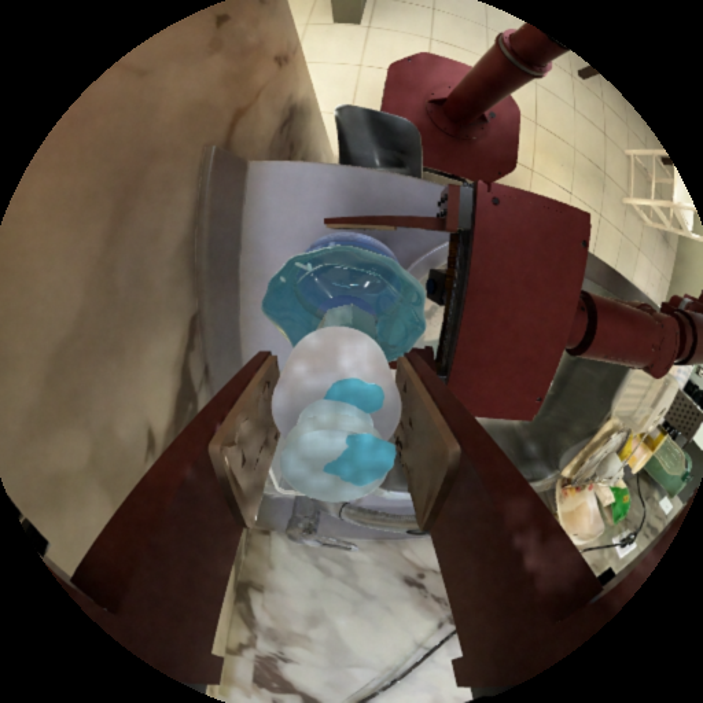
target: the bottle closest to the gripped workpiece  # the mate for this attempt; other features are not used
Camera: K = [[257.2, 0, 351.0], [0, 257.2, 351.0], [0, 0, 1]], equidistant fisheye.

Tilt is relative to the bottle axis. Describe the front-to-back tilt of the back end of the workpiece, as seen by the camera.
Leaning toward the camera

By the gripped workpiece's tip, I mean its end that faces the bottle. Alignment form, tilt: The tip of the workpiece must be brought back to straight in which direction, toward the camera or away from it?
The tip must be brought back 7° toward the camera.

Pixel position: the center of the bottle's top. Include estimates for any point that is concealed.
[346, 357]

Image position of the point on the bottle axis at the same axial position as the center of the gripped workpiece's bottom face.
[345, 376]

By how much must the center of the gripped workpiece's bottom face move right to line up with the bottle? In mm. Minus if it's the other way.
+2.4

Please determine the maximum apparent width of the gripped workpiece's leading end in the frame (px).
102

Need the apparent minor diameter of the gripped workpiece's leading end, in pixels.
91

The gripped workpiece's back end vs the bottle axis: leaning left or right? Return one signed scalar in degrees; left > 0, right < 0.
-2

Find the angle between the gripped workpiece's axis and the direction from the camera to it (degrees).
26

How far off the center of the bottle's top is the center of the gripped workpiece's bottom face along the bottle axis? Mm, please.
11.9 mm

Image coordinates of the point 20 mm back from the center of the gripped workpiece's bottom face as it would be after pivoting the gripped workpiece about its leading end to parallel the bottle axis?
[333, 421]

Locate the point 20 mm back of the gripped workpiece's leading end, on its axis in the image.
[336, 414]

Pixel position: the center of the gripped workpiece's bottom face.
[337, 376]

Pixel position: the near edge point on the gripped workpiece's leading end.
[340, 326]

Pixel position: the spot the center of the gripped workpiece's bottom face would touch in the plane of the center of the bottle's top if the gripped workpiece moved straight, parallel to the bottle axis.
[339, 357]

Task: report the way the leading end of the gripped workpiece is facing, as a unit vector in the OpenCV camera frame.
[-0.03, -0.36, 0.93]

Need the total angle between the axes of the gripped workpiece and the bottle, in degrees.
7
